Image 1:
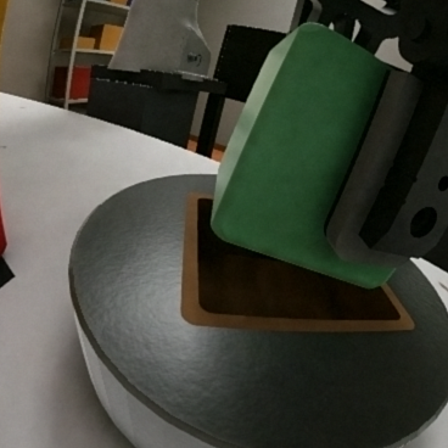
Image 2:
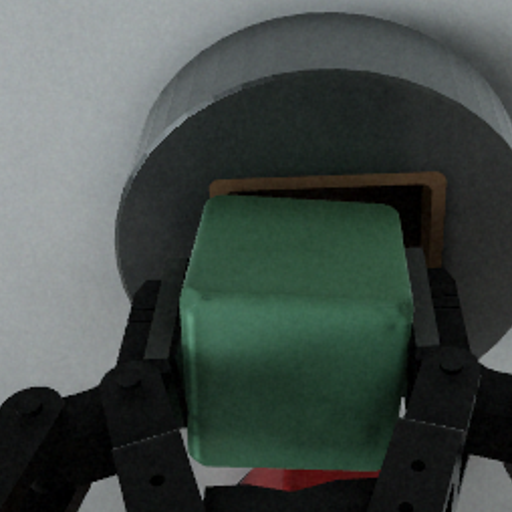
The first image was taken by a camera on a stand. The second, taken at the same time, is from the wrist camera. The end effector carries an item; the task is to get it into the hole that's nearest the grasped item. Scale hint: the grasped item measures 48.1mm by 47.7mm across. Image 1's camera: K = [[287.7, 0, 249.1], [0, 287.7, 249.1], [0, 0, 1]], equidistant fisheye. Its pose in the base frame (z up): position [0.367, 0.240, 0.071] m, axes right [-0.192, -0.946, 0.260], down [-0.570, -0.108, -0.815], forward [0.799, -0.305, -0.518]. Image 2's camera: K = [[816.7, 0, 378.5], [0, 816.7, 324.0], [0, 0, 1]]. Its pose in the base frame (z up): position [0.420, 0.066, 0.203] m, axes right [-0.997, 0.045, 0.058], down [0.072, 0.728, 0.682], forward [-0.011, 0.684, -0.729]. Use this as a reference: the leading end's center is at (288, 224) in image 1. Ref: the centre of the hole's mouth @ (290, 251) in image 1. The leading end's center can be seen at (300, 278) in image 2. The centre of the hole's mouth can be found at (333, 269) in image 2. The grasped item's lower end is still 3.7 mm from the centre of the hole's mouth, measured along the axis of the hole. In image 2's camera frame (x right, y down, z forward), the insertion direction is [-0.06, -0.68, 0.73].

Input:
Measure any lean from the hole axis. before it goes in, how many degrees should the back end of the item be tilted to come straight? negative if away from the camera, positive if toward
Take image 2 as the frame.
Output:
-8.3°
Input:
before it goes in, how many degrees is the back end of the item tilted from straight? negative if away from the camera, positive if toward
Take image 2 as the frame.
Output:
+8.3°
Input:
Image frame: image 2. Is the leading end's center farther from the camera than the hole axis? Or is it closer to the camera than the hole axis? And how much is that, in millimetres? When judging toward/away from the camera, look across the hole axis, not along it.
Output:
0 mm
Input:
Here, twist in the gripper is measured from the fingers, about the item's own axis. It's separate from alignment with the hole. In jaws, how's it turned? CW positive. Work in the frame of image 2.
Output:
+5.6°
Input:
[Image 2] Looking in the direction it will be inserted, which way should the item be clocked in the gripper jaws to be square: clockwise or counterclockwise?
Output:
Counterclockwise
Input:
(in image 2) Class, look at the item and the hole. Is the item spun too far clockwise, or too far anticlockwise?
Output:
clockwise
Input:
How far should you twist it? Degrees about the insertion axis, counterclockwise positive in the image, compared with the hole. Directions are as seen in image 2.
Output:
+6.0
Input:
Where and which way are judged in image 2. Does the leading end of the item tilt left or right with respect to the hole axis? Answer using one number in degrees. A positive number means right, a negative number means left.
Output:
0.6
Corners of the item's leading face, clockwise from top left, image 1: (216, 172), (329, 217), (378, 295), (207, 239)
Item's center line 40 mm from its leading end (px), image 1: (352, 103)
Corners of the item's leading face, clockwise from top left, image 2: (207, 190), (397, 202), (380, 353), (212, 346)
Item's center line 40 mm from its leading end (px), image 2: (295, 370)
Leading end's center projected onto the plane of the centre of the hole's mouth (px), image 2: (300, 269)
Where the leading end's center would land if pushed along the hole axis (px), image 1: (284, 235)
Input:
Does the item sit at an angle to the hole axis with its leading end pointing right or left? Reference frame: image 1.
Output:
Left
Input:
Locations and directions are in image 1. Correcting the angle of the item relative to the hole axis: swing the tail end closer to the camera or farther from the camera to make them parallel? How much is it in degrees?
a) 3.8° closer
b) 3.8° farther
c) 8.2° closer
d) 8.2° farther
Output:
a
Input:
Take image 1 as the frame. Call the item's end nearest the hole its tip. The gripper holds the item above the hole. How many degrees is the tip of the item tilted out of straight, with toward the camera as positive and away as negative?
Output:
+3.8°
